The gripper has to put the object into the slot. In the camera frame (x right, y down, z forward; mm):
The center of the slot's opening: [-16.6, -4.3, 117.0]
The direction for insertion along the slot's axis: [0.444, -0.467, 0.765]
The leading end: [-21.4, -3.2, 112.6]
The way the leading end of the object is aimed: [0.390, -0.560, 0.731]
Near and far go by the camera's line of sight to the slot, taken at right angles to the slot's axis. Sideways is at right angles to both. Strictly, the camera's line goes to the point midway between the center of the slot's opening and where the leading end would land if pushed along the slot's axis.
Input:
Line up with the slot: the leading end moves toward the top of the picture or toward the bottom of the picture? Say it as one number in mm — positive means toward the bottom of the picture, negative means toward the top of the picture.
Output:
2.7

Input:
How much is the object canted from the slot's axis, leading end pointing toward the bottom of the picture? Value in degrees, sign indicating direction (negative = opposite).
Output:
-6

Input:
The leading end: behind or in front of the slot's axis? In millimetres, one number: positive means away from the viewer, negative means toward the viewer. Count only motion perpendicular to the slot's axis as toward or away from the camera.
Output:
0.8
